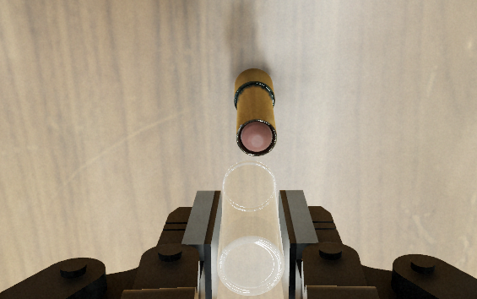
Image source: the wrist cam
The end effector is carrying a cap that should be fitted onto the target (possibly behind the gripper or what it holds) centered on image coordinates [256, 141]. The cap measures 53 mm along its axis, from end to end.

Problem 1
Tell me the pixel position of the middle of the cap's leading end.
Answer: [249, 183]
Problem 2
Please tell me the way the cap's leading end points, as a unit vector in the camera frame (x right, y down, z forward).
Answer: [-0.06, -0.31, 0.95]
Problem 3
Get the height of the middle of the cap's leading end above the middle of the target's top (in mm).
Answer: 14
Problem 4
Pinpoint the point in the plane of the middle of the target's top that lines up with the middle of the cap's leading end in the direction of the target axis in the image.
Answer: [248, 164]
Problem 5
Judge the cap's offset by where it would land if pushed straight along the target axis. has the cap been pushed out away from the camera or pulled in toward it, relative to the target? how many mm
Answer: pushed out away from the camera, 9 mm
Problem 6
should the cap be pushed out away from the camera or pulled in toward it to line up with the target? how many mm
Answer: pulled in toward the camera, 9 mm
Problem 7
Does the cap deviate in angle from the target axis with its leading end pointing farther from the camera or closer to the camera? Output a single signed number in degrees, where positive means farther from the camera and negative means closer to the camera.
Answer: 5
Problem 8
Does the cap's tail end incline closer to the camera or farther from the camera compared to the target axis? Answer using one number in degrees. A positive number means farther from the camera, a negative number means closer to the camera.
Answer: -5
